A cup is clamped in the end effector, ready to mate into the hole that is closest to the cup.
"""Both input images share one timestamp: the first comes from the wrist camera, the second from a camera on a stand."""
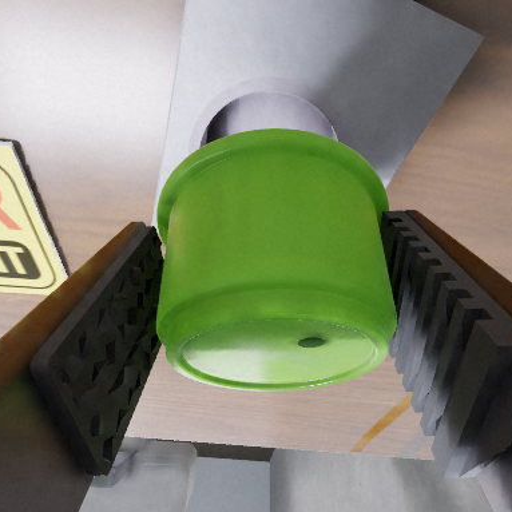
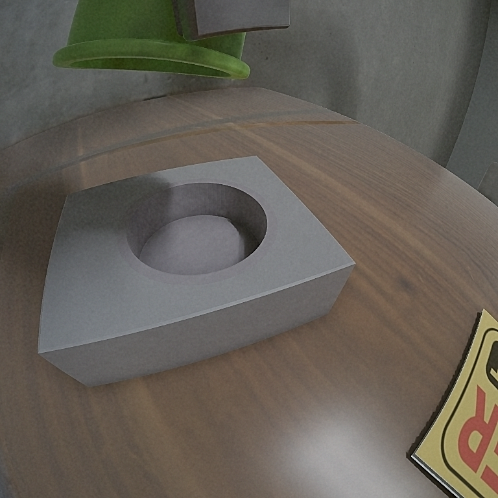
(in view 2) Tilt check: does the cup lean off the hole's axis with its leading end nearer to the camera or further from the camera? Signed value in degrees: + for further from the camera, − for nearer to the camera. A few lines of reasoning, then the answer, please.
If it were straight, the cup would be seen about 87° from end-on
It's seen about 94° from end-on
Its tail end leans 94 - 87 = 7° further from the camera, so its leading end points nearer to the camera
Answer: -7
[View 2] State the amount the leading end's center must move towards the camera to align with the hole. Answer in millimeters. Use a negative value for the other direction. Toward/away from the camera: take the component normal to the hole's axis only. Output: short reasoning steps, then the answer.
View 2: leading end at x=150, y=66, hole at x=195, y=218
View 1: leading end at x=272, y=227, hole at x=269, y=168
Let g be the gap along the axis, d the offset away from view 2's camera, and s the offset to the right in view 2
s ≈ -9.3 mm
In view 2 it looks 40.6 mm out along the axis: 0.79 g + 0.62 d + 0.04 s = 40.6
In view 1 it looks 1.0 mm across the axis (right is positive): 0.91 d - 0.42 s = 1.0
Solving: g = 54.4 mm, d = -3.2 mm
Answer: -3.2
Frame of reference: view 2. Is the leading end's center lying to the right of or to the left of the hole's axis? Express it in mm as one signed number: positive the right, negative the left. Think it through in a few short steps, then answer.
Leading end at x=150, y=66, hole at x=195, y=218
Gap along the axis ≈ 54.7 mm
Pushed straight in, it lands at x=171, y=228
Its miss has a component of 25.2 px to the left
Scale that way ≈ 2.73 px/mm
Offset = 25.2 / 2.73 = 9.2 mm
Answer: -9.2
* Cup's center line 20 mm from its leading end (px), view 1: x=274, y=305
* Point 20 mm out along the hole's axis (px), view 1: x=268, y=194
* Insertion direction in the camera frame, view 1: [0.02, -0.65, 0.76]
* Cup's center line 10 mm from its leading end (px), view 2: x=158, y=30
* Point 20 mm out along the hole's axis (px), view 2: x=191, y=171
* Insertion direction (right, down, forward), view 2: [-0.06, 0.70, 0.71]
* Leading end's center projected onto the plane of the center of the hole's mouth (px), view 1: x=272, y=142
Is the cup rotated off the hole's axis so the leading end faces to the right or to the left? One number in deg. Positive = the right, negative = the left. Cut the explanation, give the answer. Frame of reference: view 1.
-2
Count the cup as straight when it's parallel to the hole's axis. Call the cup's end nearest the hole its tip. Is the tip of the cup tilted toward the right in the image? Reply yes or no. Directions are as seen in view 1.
no
